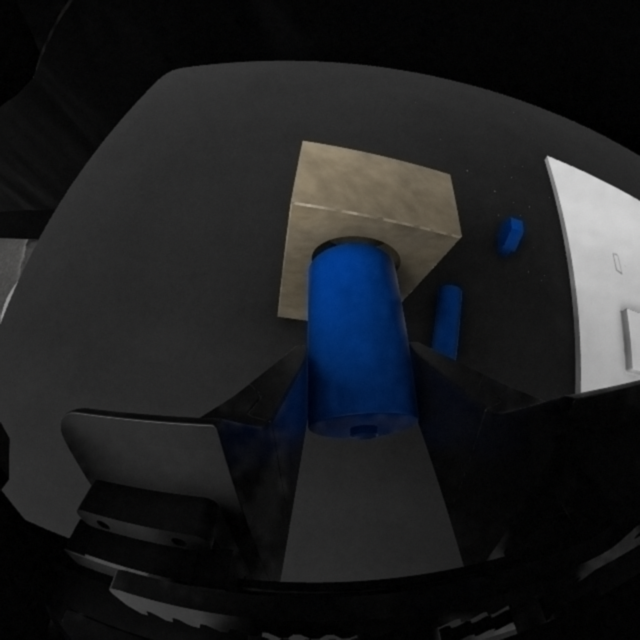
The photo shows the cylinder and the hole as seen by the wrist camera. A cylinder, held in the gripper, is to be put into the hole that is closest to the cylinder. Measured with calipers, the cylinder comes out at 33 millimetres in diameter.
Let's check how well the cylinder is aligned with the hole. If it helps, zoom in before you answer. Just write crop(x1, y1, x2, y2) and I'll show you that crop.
crop(200, 170, 530, 500)
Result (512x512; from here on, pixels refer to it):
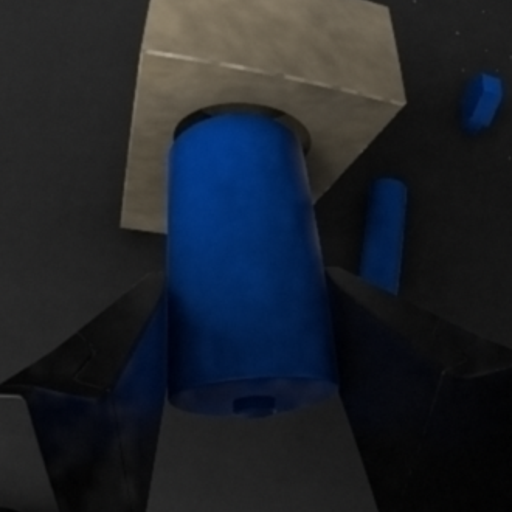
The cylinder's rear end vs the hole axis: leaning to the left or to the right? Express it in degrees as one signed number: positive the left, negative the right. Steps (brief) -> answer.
Leading end at (234,159)
50 mm back along its center line: (251,359)
If it were straight, that would be at (221,367)
The difference has a component of 28.0 px to the right
At about 4.89 px/mm, that's 28.0 / 4.89 = 5.7 mm
Its rear end leans asin(5.7 / 50) = 7° that way, so its leading end points to the left
Final answer: -7
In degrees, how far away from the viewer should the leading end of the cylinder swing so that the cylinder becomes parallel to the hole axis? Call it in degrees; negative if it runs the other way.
-10
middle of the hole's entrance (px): (241,143)
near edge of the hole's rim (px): (244,102)
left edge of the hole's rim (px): (172,140)
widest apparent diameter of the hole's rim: 138 px
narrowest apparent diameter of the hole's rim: 73 px
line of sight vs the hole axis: 59°
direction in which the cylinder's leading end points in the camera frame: [-0.02, -0.86, 0.52]
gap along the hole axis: 4.4 mm
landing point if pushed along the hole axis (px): (235,144)
